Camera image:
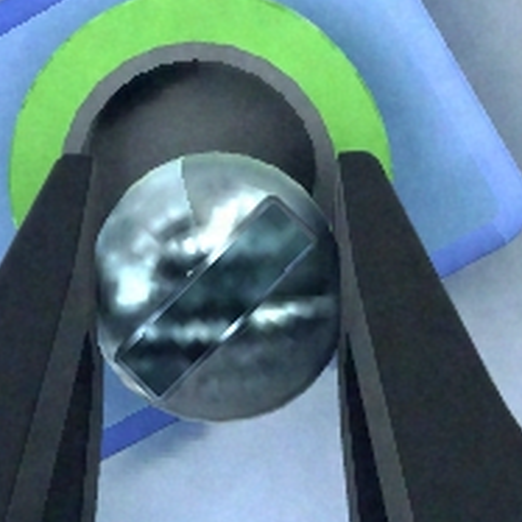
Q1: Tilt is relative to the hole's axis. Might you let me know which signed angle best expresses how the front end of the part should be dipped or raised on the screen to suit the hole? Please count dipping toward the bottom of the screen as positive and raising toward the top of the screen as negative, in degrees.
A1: -3°
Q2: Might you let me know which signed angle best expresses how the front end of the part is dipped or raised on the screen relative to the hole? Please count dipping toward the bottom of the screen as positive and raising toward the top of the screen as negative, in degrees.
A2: +3°
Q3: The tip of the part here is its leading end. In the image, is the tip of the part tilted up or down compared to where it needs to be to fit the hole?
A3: down
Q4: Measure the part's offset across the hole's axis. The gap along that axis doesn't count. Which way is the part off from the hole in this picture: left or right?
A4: right
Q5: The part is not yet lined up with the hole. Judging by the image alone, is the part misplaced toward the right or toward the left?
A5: Toward the right
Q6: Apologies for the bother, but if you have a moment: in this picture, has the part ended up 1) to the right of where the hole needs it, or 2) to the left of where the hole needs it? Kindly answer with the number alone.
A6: 1
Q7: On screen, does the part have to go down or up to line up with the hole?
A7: Up
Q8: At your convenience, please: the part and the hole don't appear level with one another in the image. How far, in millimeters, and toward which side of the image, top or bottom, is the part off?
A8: Toward the bottom, 7.9 mm
